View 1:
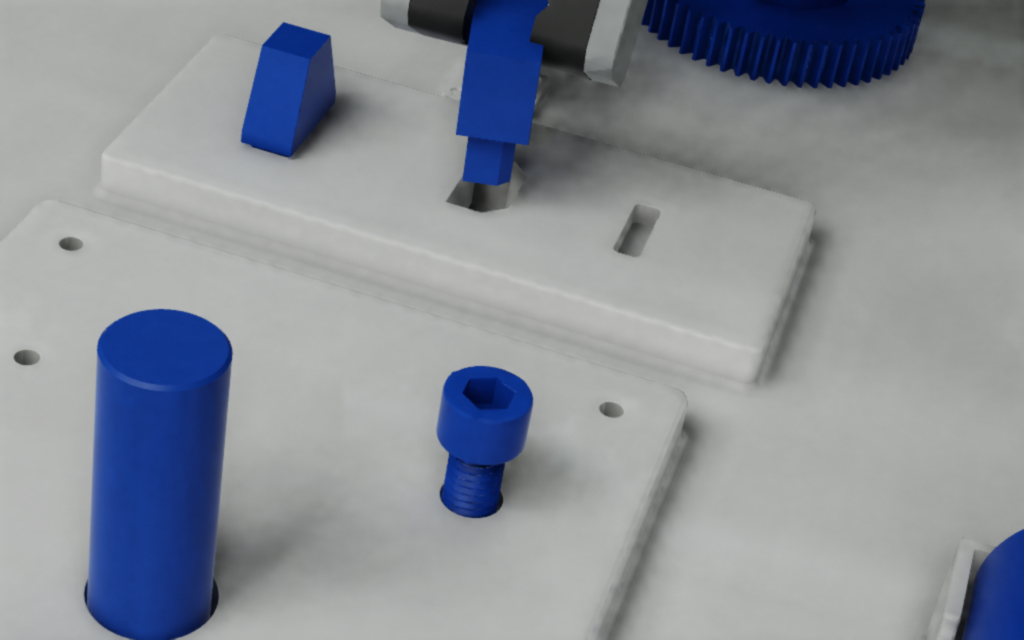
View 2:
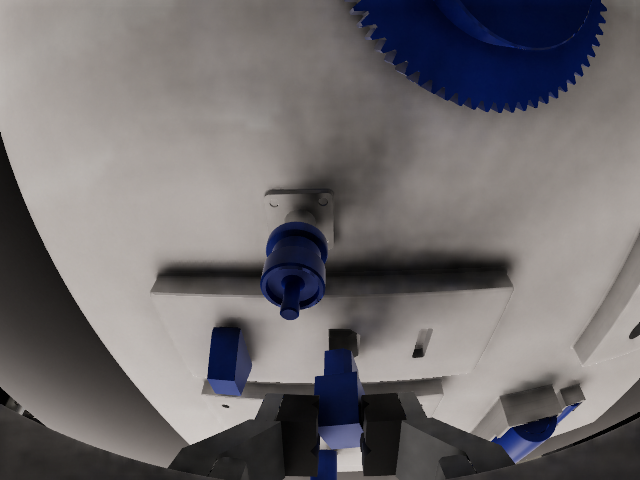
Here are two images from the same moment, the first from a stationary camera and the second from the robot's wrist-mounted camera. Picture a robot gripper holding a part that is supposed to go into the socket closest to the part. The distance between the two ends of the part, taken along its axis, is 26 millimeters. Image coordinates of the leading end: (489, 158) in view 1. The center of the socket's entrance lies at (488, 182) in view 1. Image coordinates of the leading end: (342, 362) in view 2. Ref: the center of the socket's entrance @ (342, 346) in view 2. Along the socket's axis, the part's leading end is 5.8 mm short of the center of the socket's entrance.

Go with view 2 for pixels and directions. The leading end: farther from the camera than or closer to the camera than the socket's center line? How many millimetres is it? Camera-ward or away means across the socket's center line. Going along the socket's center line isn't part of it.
1.5 mm farther
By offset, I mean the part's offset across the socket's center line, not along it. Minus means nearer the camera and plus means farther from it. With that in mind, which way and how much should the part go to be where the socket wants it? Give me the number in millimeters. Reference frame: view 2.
-1.5 mm
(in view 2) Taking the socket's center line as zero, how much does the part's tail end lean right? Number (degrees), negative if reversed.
-1
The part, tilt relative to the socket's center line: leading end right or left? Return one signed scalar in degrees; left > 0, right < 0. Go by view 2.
-1
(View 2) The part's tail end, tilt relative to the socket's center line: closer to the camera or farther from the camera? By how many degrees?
1° farther
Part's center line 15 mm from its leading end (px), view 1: (500, 83)
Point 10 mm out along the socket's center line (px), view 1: (496, 133)
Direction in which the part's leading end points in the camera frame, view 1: [-0.13, 0.79, 0.60]
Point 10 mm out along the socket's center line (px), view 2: (343, 371)
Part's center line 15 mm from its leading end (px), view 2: (343, 403)
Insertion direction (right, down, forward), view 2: [0.02, -0.57, 0.82]
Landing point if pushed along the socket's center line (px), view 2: (342, 348)
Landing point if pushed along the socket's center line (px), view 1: (485, 186)
